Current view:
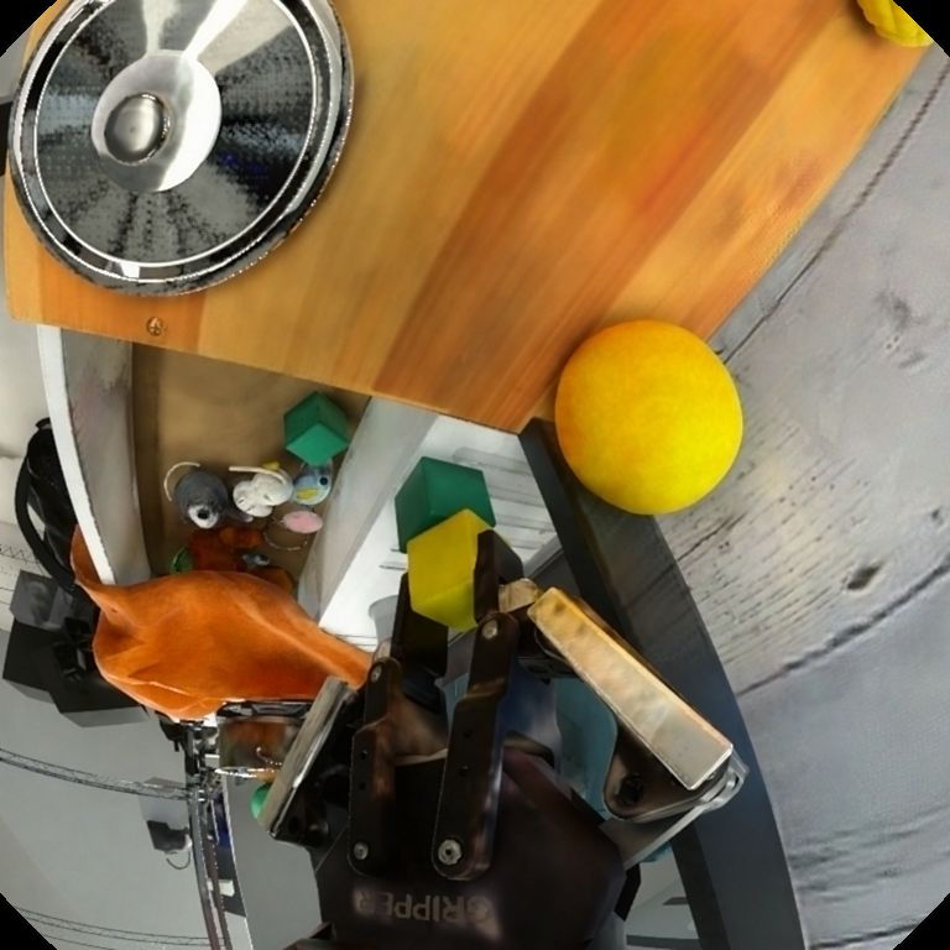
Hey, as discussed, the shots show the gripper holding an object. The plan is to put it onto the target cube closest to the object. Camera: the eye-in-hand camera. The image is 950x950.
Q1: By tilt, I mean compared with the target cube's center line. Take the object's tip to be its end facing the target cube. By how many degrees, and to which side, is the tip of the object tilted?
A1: 4° to the right
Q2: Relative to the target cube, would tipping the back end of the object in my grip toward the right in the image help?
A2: Yes
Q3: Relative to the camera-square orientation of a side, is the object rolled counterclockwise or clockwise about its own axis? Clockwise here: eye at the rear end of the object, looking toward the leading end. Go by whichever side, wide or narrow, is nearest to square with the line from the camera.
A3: counterclockwise
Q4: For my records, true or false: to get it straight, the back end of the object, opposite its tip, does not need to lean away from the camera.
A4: False
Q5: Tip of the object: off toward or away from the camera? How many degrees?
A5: Away, 5°
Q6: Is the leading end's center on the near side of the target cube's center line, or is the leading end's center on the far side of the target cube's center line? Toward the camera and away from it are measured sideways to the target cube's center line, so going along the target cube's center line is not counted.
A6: near side
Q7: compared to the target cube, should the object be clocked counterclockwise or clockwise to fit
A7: counterclockwise
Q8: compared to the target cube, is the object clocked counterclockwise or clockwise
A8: clockwise
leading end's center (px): (459, 541)
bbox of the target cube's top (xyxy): [399, 513, 498, 563]
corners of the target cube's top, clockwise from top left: (431, 513), (498, 525), (461, 563), (399, 555)
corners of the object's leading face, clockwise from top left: (404, 541), (466, 505), (511, 541), (453, 570)
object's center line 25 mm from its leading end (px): (467, 598)
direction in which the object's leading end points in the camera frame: [-0.14, -0.71, 0.69]
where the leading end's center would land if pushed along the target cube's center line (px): (457, 535)
